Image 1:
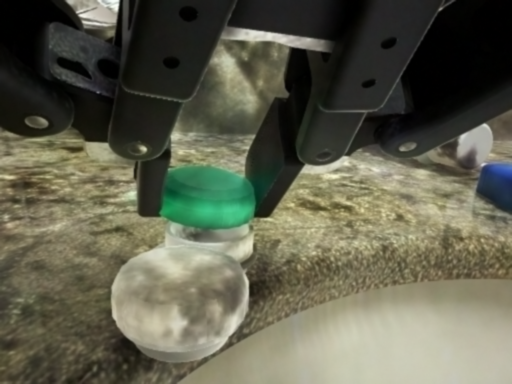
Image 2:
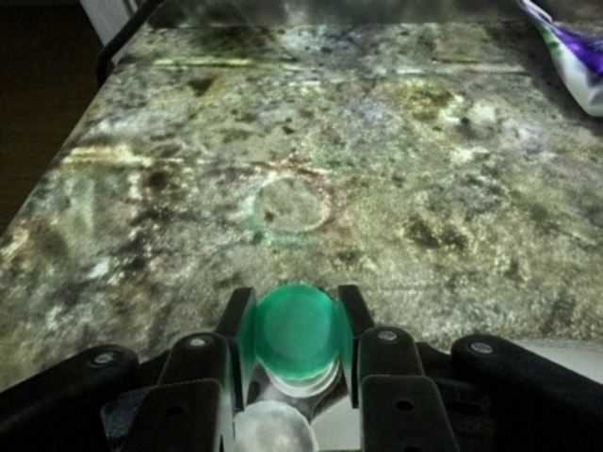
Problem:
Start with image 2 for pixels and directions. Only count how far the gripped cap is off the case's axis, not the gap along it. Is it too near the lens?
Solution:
No
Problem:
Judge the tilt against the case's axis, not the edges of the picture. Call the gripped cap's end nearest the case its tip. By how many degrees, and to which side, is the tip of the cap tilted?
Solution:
4° to the left
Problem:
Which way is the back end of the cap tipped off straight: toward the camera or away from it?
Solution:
The back end is tipped toward the camera.
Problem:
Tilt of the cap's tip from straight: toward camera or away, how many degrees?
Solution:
Away, 5°
